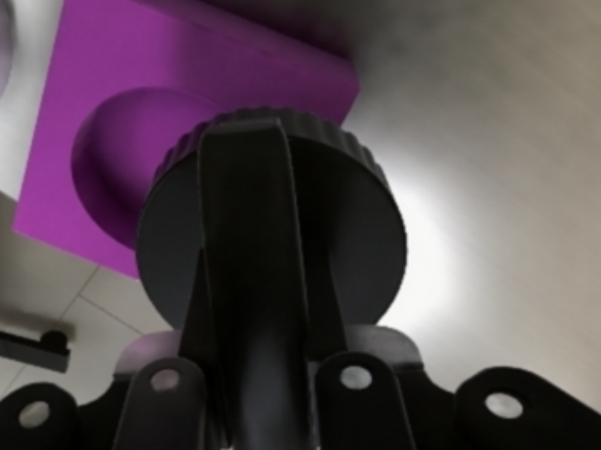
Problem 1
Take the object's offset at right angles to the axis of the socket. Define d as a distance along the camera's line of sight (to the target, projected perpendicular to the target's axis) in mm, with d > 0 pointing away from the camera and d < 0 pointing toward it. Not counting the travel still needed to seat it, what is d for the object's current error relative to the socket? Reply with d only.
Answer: -18.1
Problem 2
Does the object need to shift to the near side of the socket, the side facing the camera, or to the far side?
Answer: far
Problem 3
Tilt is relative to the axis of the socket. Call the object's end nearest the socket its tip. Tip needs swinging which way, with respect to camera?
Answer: Toward the camera.
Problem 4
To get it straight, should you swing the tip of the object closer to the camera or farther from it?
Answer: closer
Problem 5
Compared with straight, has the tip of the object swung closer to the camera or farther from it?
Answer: farther
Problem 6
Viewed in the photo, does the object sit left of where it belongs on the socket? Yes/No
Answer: No
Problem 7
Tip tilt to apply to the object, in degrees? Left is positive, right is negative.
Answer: -2.6°
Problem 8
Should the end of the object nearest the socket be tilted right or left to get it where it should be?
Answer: right
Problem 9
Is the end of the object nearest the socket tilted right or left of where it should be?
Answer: left
